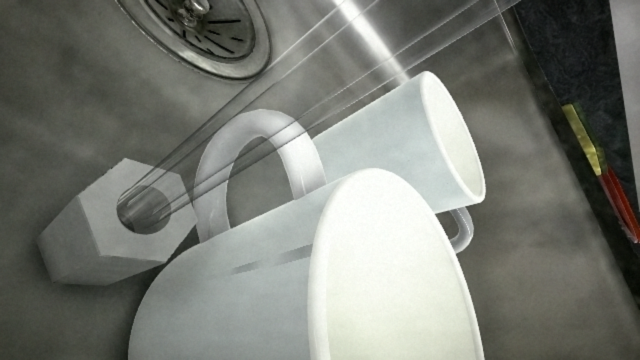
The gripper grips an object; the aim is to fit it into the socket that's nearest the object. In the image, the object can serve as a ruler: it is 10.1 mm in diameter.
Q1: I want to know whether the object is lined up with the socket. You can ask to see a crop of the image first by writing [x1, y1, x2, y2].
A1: [70, 130, 220, 280]
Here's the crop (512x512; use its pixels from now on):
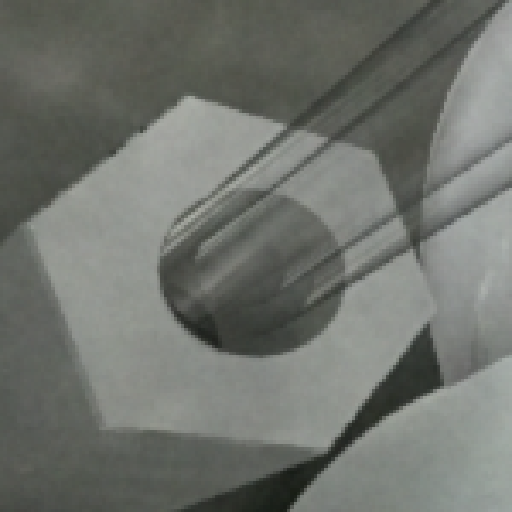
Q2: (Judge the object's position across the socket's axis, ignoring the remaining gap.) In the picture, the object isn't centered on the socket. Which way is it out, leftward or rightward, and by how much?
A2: Leftward, 1.7 mm
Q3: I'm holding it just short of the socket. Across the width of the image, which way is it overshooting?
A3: To the left.
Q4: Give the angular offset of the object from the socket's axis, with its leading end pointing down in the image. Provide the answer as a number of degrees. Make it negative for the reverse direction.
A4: +0.5
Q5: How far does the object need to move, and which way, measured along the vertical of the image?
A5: 0.9 mm toward the top
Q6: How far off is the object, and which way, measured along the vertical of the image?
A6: 0.9 mm toward the bottom
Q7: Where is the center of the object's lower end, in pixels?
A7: [241, 268]
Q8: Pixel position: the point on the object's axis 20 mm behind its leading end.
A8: [370, 173]
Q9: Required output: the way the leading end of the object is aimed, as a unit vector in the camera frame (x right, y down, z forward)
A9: [-0.73, 0.34, 0.59]
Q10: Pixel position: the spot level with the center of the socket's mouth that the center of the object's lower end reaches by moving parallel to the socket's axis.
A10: [230, 275]
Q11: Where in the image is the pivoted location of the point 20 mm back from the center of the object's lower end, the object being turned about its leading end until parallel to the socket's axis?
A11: [373, 177]
